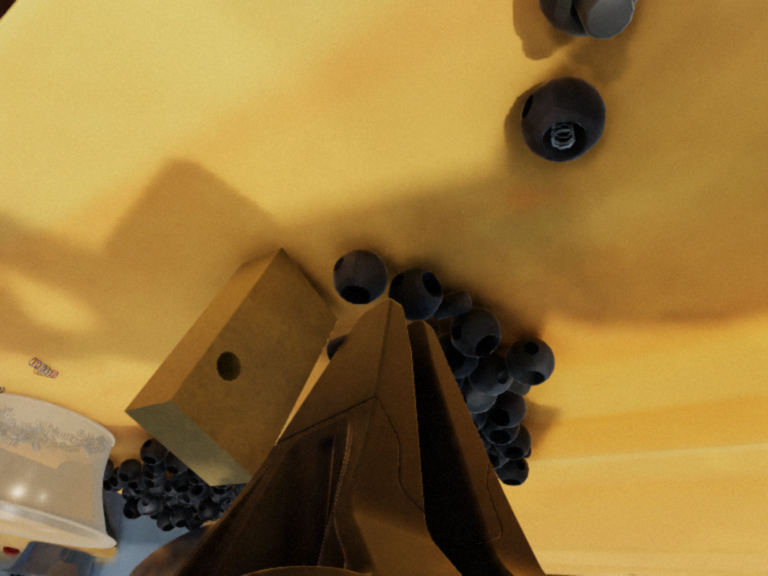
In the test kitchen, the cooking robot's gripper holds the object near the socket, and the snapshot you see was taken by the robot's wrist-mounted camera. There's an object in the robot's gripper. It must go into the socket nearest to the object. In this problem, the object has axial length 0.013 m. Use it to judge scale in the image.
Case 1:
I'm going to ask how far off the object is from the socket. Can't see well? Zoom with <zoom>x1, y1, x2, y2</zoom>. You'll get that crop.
<zoom>170, 280, 370, 480</zoom>
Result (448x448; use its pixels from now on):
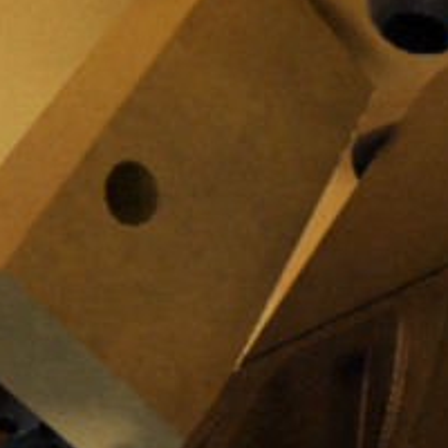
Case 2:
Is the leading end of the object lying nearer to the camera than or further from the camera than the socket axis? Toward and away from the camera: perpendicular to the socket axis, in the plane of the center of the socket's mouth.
further
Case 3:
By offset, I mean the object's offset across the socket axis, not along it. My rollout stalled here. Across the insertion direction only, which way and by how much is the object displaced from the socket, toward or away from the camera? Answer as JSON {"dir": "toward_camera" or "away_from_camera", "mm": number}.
{"dir": "away_from_camera", "mm": 4}
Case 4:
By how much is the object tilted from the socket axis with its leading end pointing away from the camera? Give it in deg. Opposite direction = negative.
-4
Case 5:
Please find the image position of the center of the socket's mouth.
[132, 193]
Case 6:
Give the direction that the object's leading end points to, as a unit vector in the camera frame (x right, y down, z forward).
[-0.82, 0.34, 0.46]
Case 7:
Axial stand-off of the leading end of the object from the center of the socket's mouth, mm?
35 mm
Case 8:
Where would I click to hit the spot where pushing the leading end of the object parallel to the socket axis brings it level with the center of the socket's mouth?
[160, 215]
